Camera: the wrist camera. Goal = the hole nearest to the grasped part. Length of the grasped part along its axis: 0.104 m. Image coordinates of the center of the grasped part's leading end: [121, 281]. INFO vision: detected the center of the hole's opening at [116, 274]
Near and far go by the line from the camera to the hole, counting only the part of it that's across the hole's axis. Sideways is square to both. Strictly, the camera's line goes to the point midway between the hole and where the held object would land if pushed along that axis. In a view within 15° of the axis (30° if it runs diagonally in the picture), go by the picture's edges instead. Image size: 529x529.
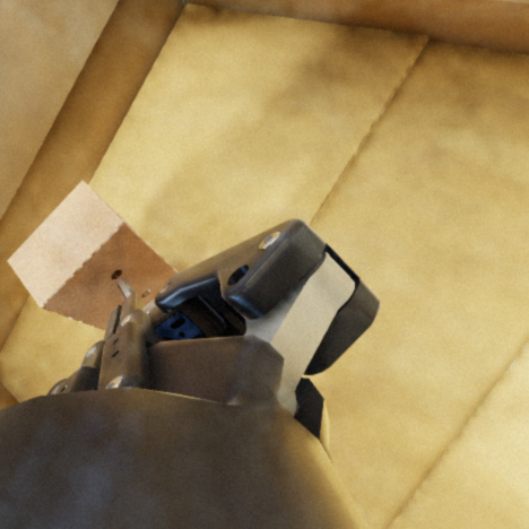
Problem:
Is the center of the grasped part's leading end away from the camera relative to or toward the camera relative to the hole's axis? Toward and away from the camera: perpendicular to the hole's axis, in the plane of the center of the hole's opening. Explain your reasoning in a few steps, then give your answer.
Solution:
Leading end at [121, 281], hole at [116, 274]
Gap along the axis ≈ 2.3 mm
Pushed straight in, it lands at [118, 278]
Its miss has a component of 4.3 px away from the camera
Scale that way ≈ 0.97 px/mm
Offset = 4.3 / 0.97 = 4.4 mm
Answer: away
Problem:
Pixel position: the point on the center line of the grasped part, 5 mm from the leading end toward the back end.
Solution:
[125, 288]
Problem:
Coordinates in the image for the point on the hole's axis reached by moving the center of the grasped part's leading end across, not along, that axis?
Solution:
[119, 277]
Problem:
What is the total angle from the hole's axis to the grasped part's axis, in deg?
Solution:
12 deg
